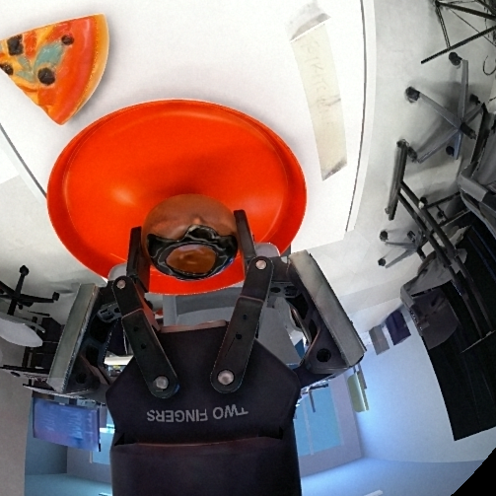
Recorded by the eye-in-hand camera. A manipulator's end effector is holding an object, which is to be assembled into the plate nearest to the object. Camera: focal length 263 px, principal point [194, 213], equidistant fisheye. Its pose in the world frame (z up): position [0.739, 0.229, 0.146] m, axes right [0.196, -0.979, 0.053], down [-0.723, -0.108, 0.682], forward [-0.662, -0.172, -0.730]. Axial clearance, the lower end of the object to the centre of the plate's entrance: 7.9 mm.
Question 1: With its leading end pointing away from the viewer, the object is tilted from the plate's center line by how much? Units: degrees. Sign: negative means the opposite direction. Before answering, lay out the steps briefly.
Leading end at [189, 227]
20 mm back along its center line: [191, 251]
If it were straight, that would be at [190, 251]
The difference has a component of 0.3 px away from the viewer
At about 1.06 px/mm, that's 0.3 / 1.06 = 0.3 mm
Its tail end leans asin(0.3 / 20) = 1° that way, so its leading end points toward the viewer
=> -1
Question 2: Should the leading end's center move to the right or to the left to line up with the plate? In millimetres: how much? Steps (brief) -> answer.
Leading end at [189, 227], plate at [176, 229]
Gap along the axis ≈ 7.9 mm
Pushed straight in, it lands at [189, 218]
Its miss has a component of 12.4 px to the right
Scale that way ≈ 1.48 px/mm
Offset = 12.4 / 1.48 = 8.4 mm
=> 8.4 mm left
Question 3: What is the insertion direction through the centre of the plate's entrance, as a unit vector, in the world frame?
[0.00, 0.00, -1.00]
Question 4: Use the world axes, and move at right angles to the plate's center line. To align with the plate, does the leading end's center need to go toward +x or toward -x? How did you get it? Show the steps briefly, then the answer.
Move to the right ≈ -8.4 mm, along [0.19, -0.98, 0.00]
Move away from the viewer ≈ 9.6 mm, along [-0.98, -0.19, 0.00]
x: -8.4 × 0.19 + 9.6 × -0.98 = -11.0 mm
=> -x
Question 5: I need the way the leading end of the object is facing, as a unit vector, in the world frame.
[0.01, 0.01, -1.00]
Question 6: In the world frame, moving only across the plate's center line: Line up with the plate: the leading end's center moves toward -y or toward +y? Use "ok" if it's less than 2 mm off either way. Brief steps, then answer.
Move to the right ≈ -8.4 mm, along [0.19, -0.98, 0.00]
Move away from the viewer ≈ 9.6 mm, along [-0.98, -0.19, 0.00]
y: -8.4 × -0.98 + 9.6 × -0.19 = 6.4 mm
=> +y
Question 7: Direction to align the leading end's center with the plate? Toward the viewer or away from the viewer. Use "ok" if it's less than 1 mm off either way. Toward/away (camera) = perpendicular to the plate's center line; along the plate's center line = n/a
Away
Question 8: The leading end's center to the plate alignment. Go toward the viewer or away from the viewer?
Away
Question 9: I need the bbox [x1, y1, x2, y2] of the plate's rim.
[49, 102, 303, 293]
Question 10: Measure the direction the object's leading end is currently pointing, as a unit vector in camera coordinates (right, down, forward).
[-0.06, -0.69, 0.72]
